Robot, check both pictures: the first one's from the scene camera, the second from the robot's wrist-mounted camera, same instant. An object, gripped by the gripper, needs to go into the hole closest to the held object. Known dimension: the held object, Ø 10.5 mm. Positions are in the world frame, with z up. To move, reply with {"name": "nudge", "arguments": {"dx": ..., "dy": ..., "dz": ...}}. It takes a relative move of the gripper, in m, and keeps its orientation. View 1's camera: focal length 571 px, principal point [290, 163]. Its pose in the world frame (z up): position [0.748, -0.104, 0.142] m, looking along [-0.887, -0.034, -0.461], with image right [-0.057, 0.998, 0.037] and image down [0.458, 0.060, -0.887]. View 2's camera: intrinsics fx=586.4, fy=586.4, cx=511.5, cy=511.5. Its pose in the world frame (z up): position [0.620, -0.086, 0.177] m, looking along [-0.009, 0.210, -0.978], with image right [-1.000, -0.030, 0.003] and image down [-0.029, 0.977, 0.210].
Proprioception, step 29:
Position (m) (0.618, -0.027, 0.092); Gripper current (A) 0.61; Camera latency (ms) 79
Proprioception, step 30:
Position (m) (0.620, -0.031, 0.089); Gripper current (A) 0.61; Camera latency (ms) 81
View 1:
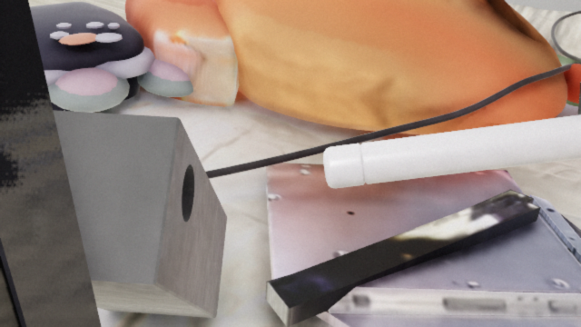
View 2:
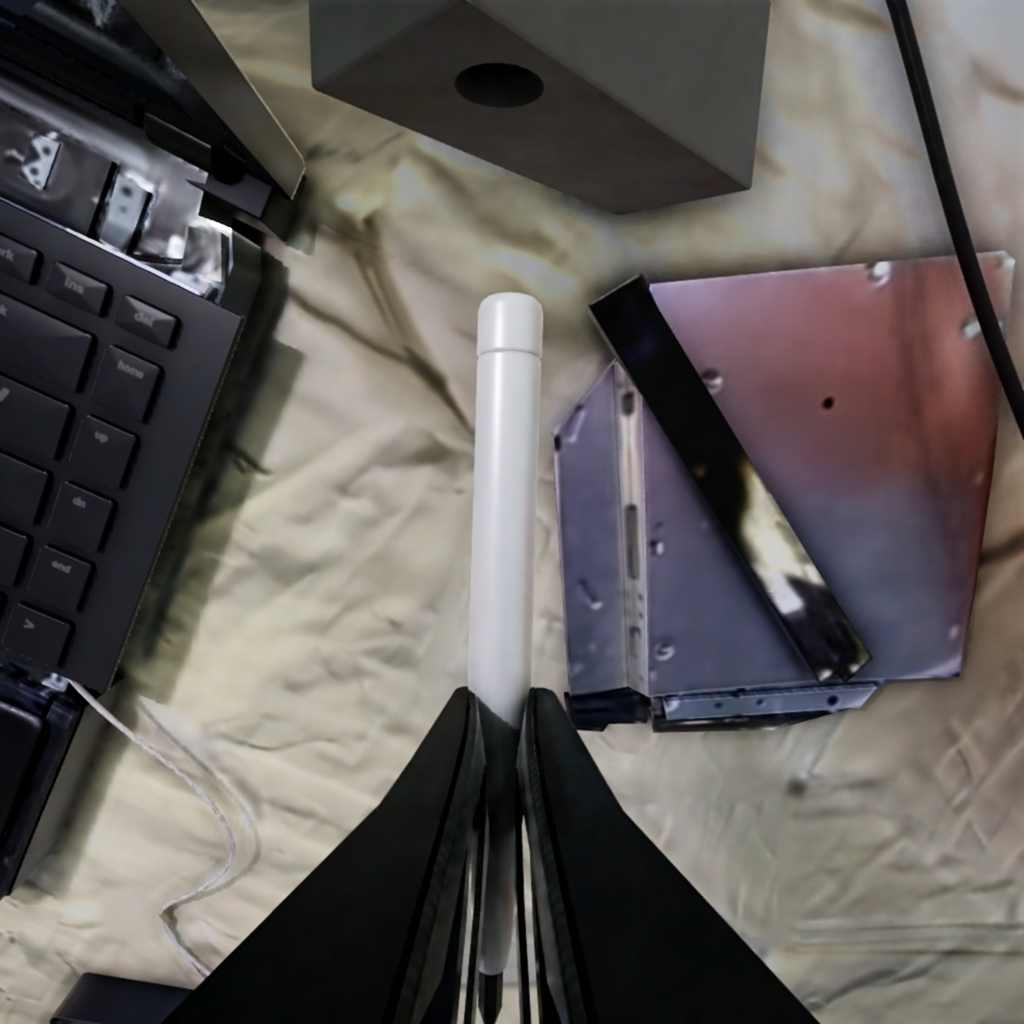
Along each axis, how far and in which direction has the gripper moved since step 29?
(0.002, -0.004, -0.003)

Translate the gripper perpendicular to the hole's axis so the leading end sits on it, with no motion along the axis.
{"name": "nudge", "arguments": {"dx": 0.003, "dy": 0.000, "dz": -0.008}}

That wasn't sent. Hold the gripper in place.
{"name": "nudge", "arguments": {"dx": 0.000, "dy": 0.000, "dz": 0.000}}
